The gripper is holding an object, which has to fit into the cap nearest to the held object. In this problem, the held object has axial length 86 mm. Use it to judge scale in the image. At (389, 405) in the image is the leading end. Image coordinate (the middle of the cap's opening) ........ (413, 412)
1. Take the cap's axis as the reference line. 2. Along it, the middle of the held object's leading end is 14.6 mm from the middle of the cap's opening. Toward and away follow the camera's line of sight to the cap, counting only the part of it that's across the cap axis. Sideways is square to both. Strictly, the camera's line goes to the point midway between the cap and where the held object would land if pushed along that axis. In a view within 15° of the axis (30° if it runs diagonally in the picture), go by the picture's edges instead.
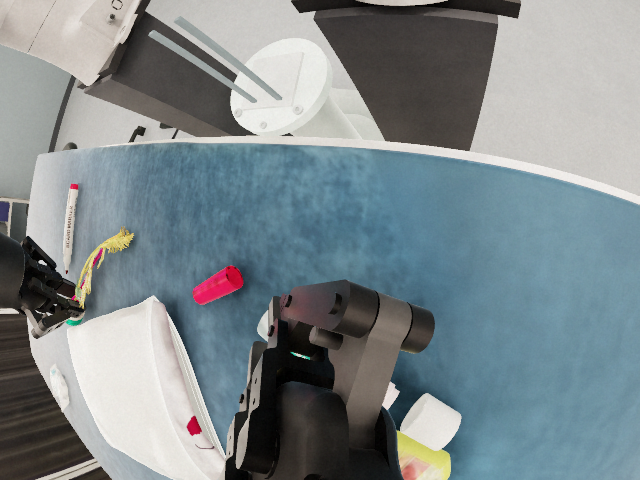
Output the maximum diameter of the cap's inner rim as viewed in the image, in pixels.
41
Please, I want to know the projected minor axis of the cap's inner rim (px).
9
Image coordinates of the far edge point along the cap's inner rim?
(410, 410)
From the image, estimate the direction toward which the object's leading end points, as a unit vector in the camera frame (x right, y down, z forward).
[0.77, 0.47, -0.43]
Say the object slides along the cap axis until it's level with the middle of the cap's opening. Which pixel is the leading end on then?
(411, 419)
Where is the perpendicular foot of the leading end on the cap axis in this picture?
(392, 399)
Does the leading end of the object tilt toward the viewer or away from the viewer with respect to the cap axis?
toward
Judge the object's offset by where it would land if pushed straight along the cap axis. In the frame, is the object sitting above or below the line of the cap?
Below
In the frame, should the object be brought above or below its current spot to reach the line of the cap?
Above
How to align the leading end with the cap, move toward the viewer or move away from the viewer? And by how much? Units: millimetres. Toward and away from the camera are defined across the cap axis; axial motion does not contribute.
Hard to tell from this view: somewhere between 3.0 mm toward and 8.0 mm away. I'd look again from closer, or from another side.
